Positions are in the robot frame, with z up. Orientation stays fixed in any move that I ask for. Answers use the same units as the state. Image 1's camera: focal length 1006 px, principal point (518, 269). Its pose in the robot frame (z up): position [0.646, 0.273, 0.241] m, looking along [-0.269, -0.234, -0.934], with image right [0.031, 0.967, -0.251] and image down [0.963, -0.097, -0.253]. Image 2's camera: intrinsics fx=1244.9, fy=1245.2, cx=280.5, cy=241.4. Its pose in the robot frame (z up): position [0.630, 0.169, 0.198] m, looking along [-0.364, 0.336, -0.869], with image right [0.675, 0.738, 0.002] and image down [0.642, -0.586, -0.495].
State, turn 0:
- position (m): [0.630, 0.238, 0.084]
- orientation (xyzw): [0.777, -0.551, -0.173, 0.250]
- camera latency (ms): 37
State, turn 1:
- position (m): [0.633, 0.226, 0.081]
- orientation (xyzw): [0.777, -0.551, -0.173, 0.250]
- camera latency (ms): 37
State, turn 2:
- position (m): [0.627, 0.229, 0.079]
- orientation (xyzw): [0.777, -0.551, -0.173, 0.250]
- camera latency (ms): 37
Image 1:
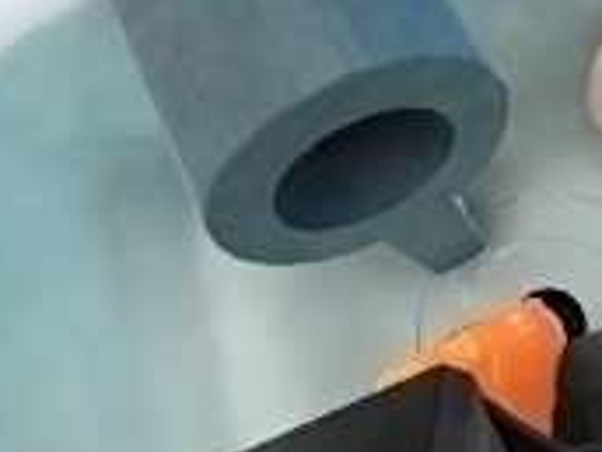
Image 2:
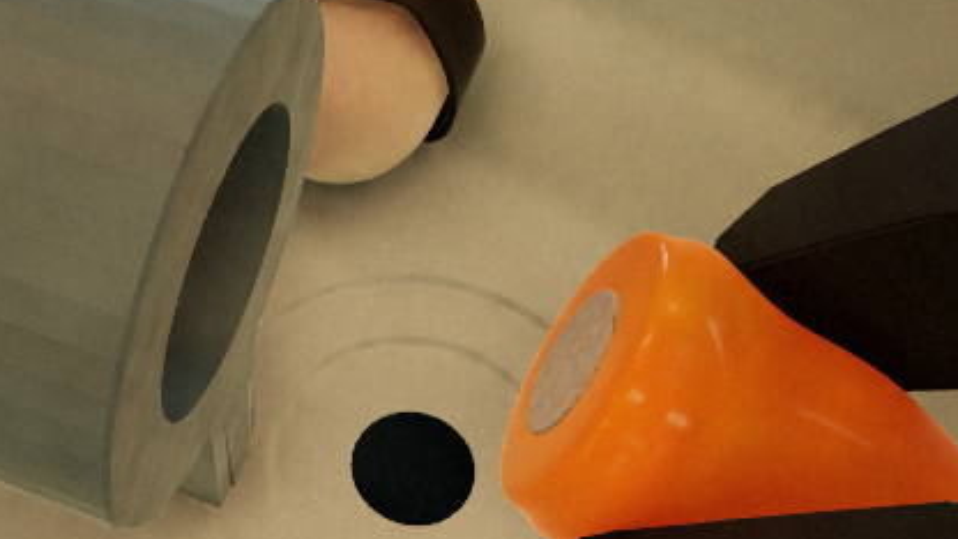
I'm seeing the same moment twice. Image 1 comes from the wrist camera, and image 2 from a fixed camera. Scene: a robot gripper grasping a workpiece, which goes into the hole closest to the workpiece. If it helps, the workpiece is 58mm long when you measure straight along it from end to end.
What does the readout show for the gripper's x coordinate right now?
0.627
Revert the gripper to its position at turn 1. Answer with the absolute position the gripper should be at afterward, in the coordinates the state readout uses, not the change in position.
[0.633, 0.226, 0.081]
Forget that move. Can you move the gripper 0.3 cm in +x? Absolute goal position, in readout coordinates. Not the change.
[0.630, 0.229, 0.079]
